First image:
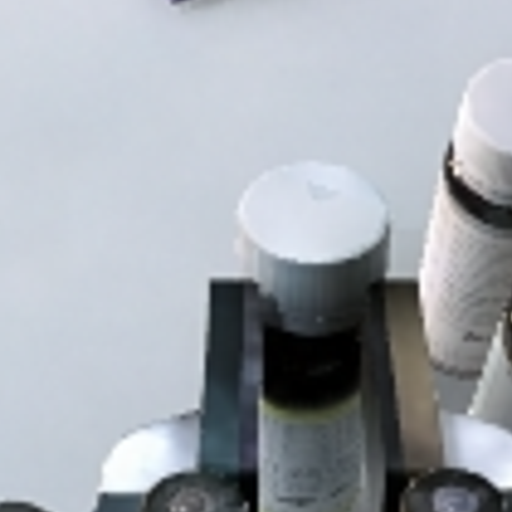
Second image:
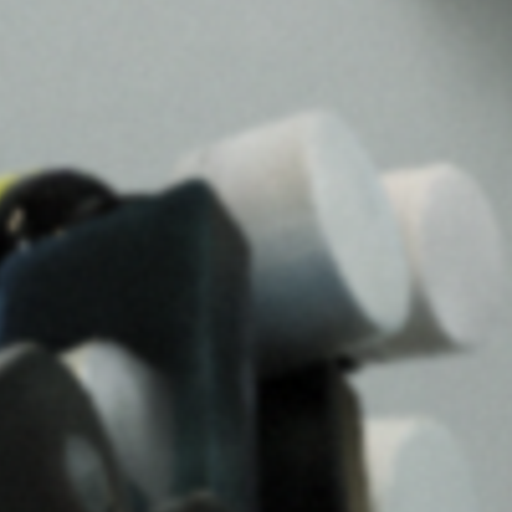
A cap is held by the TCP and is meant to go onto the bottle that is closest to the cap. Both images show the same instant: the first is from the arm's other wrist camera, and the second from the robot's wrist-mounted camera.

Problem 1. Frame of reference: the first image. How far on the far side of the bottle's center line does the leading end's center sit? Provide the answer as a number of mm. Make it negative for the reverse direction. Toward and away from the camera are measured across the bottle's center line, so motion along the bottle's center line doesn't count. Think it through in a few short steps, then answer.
The first image: leading end at [311, 281], bottle at [308, 310]
The second image: leading end at [225, 266], bottle at [151, 277]
Let g be the gap along the axis, d the offset away from the first image's camera, and s the offset to the right in the first image
s ≈ 0.2 mm
In the first image it looks 4.3 mm out along the axis: 0.48 g + 0.87 d = 4.3
In the second image it looks 6.8 mm out along the axis: 0.81 g + 0.45 d + 0.38 s = 6.8
Solving: g = 8.0 mm, d = 0.5 mm
=> 0.5
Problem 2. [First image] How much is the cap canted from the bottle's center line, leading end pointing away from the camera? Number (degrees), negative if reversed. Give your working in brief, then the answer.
Leading end at [311, 281]
10 mm back along its center line: [313, 230]
If it were straight, that would be at [313, 244]
The difference has a component of 15.9 px further from the camera
At about 6.13 px/mm, that's 15.9 / 6.13 = 2.6 mm
Its tail end leans asin(2.6 / 10) = 15° that way, so its leading end points nearer to the camera
=> -15
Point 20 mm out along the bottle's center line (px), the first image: [311, 239]
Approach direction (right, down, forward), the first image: [-0.03, 0.47, 0.88]
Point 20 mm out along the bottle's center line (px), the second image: [334, 251]
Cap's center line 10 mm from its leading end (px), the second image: [324, 232]
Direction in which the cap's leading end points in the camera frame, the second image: [-0.88, 0.34, 0.33]
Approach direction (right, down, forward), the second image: [-0.83, 0.18, 0.53]
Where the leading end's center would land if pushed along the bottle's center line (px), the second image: [153, 276]
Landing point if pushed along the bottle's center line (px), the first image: [310, 308]
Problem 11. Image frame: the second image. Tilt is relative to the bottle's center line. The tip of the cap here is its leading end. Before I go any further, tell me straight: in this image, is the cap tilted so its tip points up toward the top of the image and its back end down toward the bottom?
No
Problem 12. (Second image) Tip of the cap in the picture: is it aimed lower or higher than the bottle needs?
lower
